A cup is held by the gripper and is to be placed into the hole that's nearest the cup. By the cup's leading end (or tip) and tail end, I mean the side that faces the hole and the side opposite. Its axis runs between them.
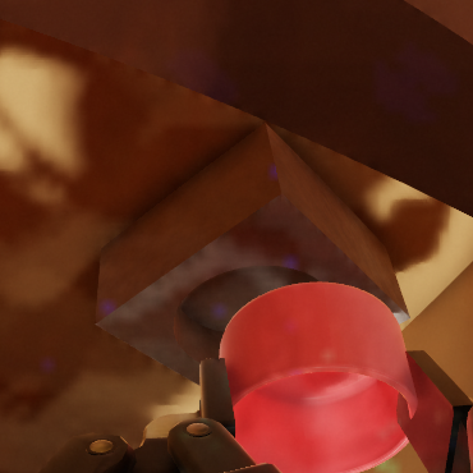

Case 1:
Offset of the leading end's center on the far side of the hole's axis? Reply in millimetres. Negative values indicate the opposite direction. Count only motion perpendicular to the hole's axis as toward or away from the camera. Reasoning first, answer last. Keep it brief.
Leading end at [310, 342], hole at [255, 324]
Gap along the axis ≈ 24.5 mm
Pushed straight in, it lands at [298, 281]
Its miss has a component of 34.8 px closer to the camera
Scale that way ≈ 2.02 px/mm
Offset = 34.8 / 2.02 = 17.2 mm
Answer: -17.2
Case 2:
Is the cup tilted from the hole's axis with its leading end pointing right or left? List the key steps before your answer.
Leading end at [310, 342]
30 mm back along its center line: [318, 427]
If it were straight, that would be at [328, 430]
The difference has a component of 9.5 px left
At about 3.81 px/mm, that's 9.5 / 3.81 = 2.5 mm
Its tail end leans asin(2.5 / 30) = 5° that way, so its leading end points right
Answer: right
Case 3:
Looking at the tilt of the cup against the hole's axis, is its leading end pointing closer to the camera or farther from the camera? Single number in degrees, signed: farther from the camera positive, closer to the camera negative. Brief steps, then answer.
Leading end at [310, 342]
30 mm back along its center line: [318, 427]
If it were straight, that would be at [328, 430]
The difference has a component of 4.1 px closer to the camera
At about 1.86 px/mm, that's 4.1 / 1.86 = 2.2 mm
Its tail end leans asin(2.2 / 30) = 4° that way, so its leading end points farther from the camera
Answer: 4
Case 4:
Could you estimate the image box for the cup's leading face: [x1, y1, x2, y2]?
[224, 278, 396, 394]
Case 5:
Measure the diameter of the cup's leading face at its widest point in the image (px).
173 px
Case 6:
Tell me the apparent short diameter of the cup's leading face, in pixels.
115 px
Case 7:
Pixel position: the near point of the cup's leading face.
[303, 278]
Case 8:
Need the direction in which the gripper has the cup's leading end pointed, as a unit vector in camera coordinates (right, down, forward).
[0.01, -0.69, 0.72]
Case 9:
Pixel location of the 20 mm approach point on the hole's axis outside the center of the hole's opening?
[262, 372]
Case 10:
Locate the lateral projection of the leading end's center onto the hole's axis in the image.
[264, 384]
